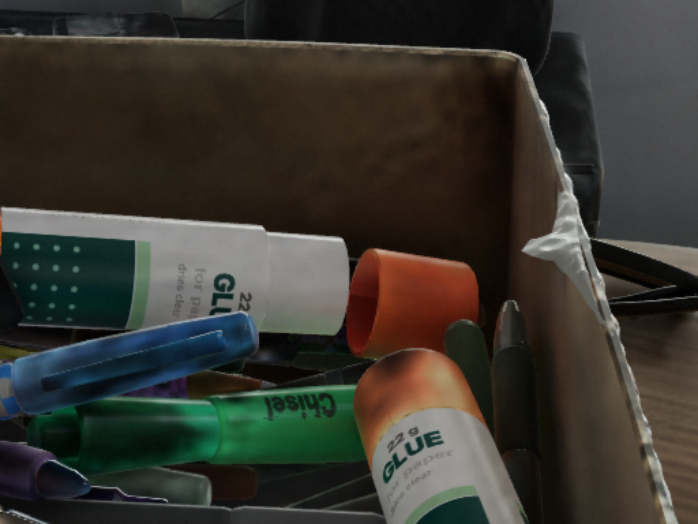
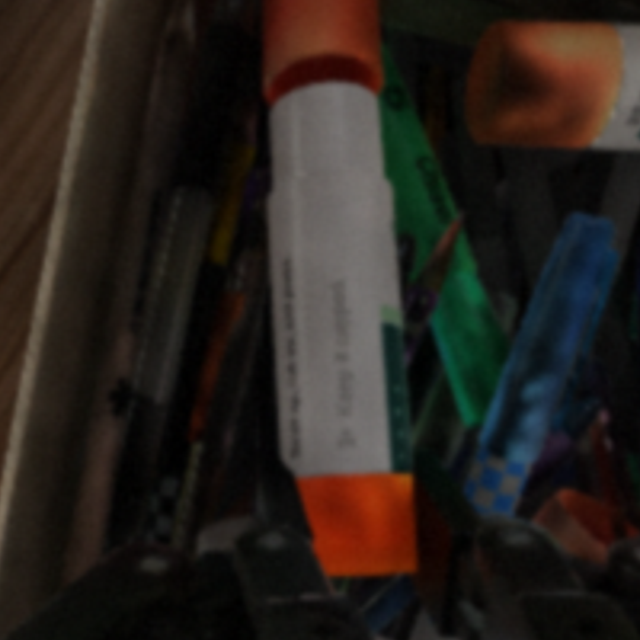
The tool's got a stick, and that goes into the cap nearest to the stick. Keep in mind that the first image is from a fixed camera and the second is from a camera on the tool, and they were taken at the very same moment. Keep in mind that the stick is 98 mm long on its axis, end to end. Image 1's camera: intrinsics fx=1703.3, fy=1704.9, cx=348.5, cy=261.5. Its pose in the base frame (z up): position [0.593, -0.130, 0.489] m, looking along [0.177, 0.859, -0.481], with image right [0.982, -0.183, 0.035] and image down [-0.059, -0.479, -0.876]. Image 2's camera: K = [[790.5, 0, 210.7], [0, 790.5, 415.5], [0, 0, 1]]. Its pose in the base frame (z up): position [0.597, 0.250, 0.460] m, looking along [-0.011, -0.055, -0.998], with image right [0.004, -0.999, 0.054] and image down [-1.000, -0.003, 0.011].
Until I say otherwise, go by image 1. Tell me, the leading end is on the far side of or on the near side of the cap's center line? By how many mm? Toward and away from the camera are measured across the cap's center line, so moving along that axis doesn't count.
Near side, 0.8 mm
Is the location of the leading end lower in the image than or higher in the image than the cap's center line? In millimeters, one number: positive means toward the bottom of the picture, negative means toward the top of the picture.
-3.0
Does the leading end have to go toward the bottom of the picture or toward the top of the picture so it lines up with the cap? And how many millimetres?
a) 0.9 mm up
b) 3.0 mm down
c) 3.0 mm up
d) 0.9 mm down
b
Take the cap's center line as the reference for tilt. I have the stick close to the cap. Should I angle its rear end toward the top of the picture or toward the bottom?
Top
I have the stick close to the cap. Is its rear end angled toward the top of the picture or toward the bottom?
Bottom
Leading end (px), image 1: (335, 286)
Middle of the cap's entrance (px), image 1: (362, 302)
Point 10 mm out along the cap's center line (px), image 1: (323, 296)
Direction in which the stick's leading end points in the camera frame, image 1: [0.96, 0.06, 0.28]
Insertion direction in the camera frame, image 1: [0.95, 0.14, 0.28]
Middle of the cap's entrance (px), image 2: (322, 89)
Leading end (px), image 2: (323, 112)
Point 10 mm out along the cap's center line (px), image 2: (324, 130)
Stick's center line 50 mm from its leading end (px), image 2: (337, 336)
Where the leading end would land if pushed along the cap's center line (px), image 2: (322, 81)
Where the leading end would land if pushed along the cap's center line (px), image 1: (365, 290)
